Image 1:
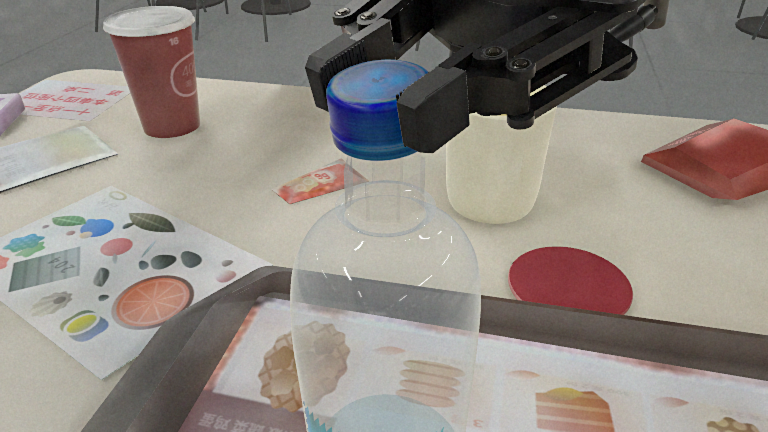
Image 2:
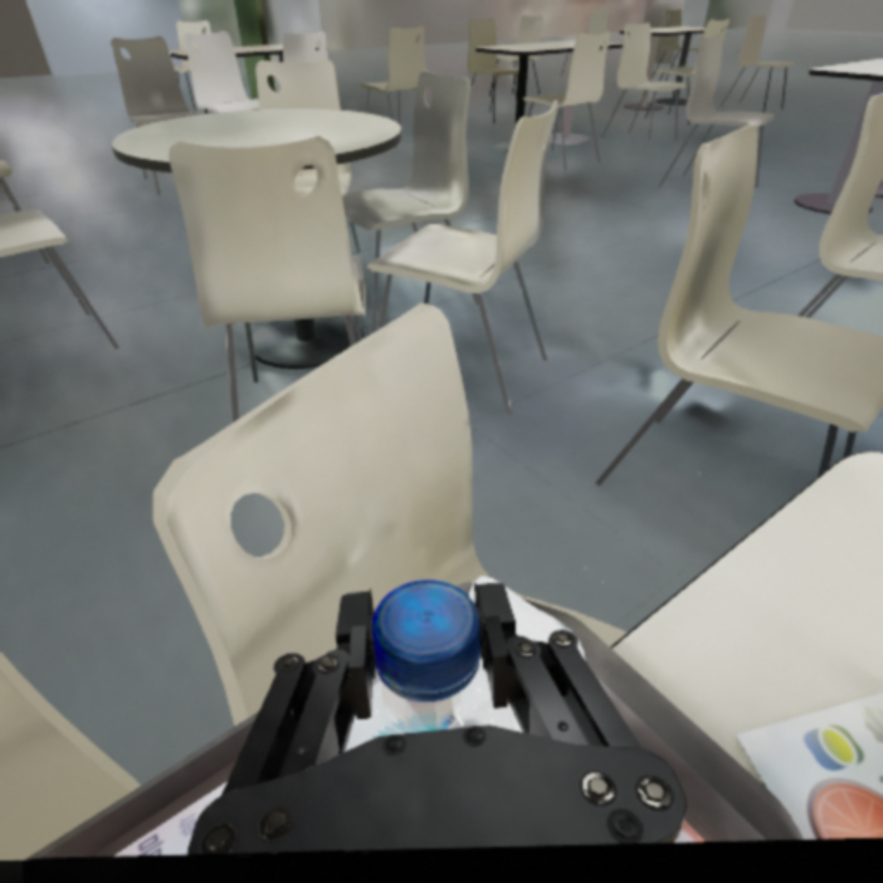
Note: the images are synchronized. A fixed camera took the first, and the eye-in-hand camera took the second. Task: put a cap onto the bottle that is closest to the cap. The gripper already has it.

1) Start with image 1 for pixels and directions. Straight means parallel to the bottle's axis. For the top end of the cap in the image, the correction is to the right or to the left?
right
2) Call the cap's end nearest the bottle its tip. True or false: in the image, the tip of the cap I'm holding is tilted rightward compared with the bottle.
True
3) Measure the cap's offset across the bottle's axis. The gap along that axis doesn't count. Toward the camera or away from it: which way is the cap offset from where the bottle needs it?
Away
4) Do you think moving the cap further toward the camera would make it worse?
No
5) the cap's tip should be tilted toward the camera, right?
yes
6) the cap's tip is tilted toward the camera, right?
no
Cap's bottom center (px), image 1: [384, 132]
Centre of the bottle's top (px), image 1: [385, 164]
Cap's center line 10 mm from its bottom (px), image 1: [381, 103]
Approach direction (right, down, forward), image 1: [0.01, 0.83, 0.55]
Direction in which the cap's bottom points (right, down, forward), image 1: [0.09, 0.78, 0.62]
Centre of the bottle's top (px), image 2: [421, 668]
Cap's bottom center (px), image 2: [427, 656]
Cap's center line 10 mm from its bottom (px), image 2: [426, 633]
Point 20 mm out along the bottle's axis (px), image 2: [419, 630]
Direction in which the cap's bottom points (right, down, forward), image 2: [0.02, 0.86, 0.52]
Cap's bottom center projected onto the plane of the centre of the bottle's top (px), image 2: [428, 673]
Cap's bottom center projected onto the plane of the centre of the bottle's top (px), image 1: [384, 160]
